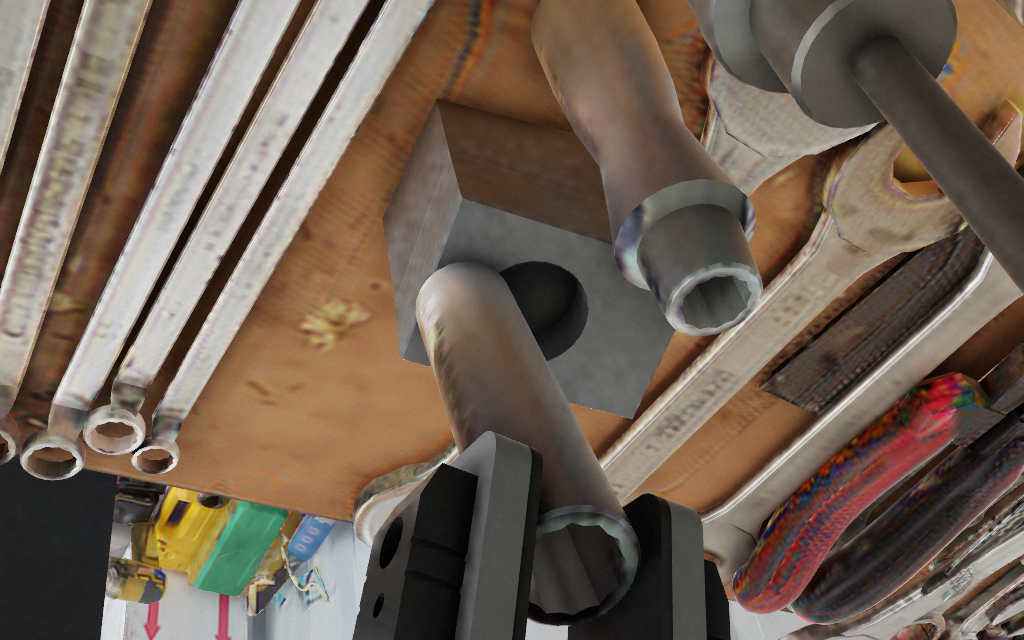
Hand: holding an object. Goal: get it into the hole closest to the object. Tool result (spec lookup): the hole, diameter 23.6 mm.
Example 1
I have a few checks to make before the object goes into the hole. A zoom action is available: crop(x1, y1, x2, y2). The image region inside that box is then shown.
crop(300, 180, 720, 600)
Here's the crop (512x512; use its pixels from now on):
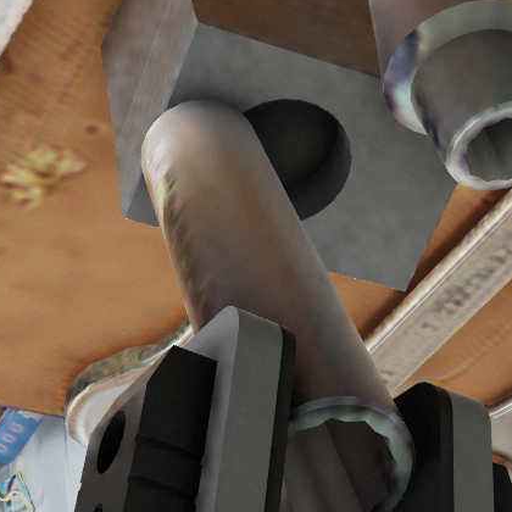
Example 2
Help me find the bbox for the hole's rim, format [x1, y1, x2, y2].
[212, 99, 351, 224]
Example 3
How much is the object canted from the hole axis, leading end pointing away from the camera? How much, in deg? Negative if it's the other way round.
+3
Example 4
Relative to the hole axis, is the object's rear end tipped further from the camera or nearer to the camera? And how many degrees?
Nearer, 3°
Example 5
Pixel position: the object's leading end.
[200, 155]
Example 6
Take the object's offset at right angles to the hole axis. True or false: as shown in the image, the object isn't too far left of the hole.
False
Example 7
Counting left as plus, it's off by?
13 mm
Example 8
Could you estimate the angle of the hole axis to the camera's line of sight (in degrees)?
28°
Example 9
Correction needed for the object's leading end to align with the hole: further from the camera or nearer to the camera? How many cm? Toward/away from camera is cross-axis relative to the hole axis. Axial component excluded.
Further, 0.6 cm
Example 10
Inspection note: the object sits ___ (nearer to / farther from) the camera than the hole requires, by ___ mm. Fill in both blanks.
Nearer to, 6 mm
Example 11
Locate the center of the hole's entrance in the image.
[282, 163]
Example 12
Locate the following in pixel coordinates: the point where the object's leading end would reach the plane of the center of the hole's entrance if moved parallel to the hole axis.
[199, 151]
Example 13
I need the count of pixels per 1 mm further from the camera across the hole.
5.2
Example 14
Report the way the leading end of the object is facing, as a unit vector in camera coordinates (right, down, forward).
[-0.20, -0.38, 0.90]
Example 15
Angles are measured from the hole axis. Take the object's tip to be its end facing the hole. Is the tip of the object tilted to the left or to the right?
The tip is tilted to the left.
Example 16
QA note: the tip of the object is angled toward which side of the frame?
Left
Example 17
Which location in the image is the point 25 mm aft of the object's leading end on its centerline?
[226, 219]
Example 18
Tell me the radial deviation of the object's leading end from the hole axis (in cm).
1.4 cm
